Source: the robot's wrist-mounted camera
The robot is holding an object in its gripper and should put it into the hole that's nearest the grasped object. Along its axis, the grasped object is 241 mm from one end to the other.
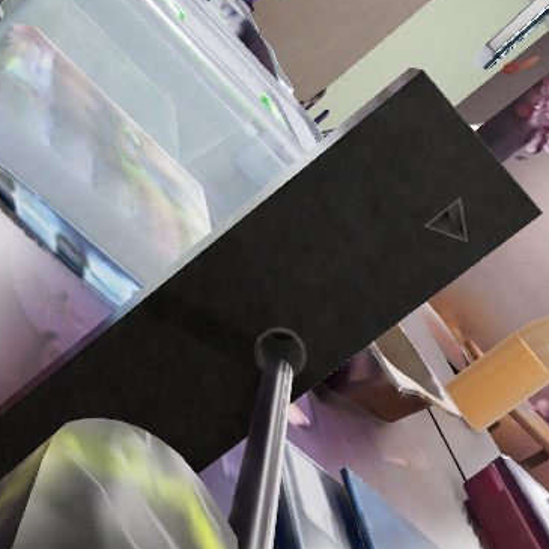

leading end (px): [277, 372]
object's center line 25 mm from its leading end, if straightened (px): [271, 417]
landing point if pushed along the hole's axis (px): [278, 370]
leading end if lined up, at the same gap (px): [279, 355]
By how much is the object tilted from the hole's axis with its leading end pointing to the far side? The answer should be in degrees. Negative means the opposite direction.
4
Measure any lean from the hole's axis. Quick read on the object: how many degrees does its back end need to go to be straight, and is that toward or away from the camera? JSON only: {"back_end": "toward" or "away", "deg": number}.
{"back_end": "away", "deg": 4}
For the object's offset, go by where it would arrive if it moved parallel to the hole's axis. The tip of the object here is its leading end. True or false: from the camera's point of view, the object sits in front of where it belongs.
False
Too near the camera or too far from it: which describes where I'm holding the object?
Too far from it.
